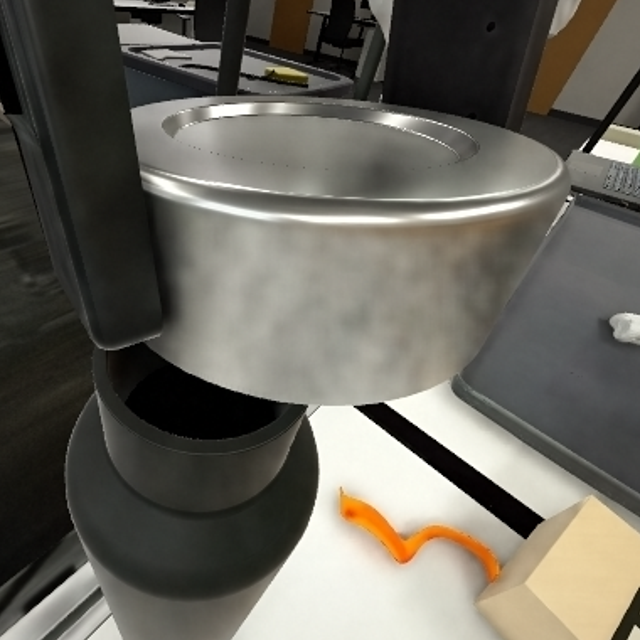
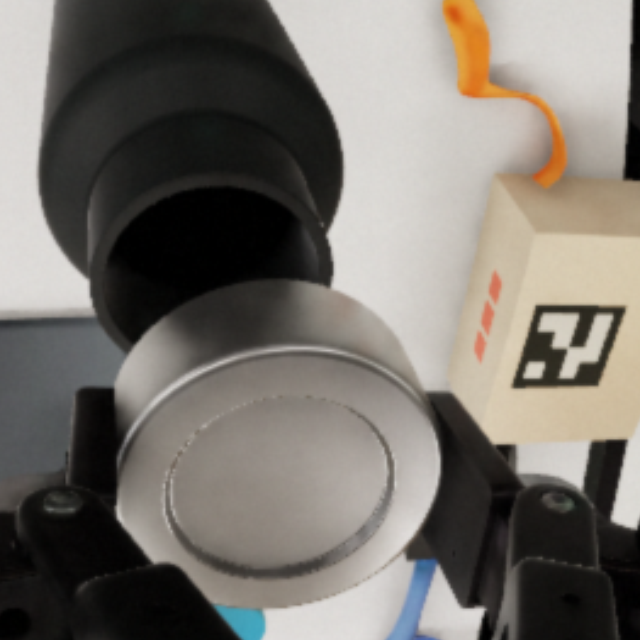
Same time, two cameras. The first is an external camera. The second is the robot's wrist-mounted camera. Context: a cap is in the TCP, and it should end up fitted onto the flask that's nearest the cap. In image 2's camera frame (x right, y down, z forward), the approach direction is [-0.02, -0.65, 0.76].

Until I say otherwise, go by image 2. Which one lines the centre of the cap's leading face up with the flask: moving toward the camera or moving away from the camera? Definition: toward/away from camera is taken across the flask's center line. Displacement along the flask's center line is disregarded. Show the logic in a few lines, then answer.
Image 2: leading end at [263, 417], flask at [212, 283]
Image 1: leading end at [290, 268], flask at [207, 348]
Let g be the gap along the axis, d the offset away from image 2's camera, and s the offset to the right in image 2
s ≈ 4.5 mm
In image 2 it looks 25.4 mm out along the axis: 0.57 g + 0.82 d - 0.02 s = 25.4
In image 1 it looks 14.4 mm out along the axis: 0.66 g - 0.5 d + 0.55 s = 14.4
Solving: g = 27.3 mm, d = 12.1 mm
So: toward

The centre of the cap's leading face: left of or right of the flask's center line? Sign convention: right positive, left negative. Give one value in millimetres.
4.5

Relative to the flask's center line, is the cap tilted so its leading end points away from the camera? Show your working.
If it were straight, the cap would be seen about 43° from end-on
It's seen about 36° from end-on
Its back end leans 43 - 36 = 7° toward the camera, so its leading end points away from the camera
So: yes
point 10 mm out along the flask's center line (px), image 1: [211, 316]
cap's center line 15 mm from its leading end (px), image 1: [303, 177]
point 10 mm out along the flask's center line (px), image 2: [218, 313]
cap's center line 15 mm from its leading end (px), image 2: [275, 468]
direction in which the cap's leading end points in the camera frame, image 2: [0.00, -0.56, 0.83]
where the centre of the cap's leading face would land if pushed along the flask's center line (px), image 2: [244, 327]
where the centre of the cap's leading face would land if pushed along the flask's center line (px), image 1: [262, 372]

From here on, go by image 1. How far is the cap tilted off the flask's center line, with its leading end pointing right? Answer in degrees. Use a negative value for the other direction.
5
